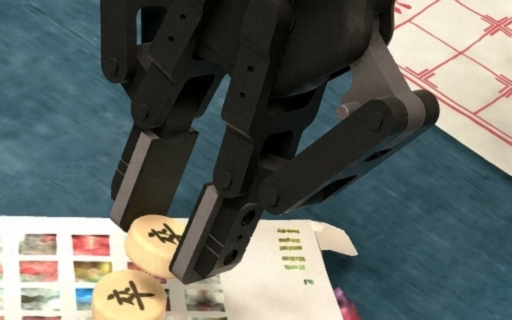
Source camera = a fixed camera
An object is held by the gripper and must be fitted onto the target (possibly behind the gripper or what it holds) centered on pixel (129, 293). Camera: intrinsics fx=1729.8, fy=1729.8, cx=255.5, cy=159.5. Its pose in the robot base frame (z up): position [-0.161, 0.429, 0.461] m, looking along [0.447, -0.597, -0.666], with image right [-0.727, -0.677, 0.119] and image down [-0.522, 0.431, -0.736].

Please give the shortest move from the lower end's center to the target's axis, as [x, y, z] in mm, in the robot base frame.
[4.1, 7.9, 0.0]
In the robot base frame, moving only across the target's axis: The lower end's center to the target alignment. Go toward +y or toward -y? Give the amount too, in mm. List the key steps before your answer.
Move to the right ≈ -8.3 mm, along [-0.75, -0.66, 0.00]
Move away from the viewer ≈ -3.2 mm, along [0.66, -0.75, 0.00]
y: -8.3 × -0.66 + -3.2 × -0.75 = 7.9 mm
Answer: 7.9 mm +y
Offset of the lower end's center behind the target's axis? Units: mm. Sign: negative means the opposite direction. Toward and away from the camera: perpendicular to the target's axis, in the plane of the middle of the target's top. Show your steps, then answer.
Lower end at [158, 258], target at [129, 293]
Gap along the axis ≈ 15.3 mm
Pushed straight on, it lands at [154, 289]
Its miss has a component of 6.9 px away from the viewer
Scale that way ≈ 2.13 px/mm
Offset = 6.9 / 2.13 = 3.2 mm
Answer: 3.2
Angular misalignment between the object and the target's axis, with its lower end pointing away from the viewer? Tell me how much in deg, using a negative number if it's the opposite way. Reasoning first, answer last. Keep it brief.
Lower end at [158, 258]
10 mm back along its center line: [168, 234]
If it were straight, that would be at [160, 237]
The difference has a component of 4.8 px away from the viewer
At about 2.11 px/mm, that's 4.8 / 2.11 = 2.3 mm
Its rear end leans asin(2.3 / 10) = 13° that way, so its lower end points toward the viewer
Answer: -13
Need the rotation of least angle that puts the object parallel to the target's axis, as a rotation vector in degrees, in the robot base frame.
[-20, 2, 0]
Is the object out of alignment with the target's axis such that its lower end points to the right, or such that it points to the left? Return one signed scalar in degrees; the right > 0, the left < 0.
-14
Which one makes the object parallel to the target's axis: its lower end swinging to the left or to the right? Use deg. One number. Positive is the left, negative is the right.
-14
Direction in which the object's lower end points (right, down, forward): [-0.36, 0.82, 0.44]
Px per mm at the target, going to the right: 2.9
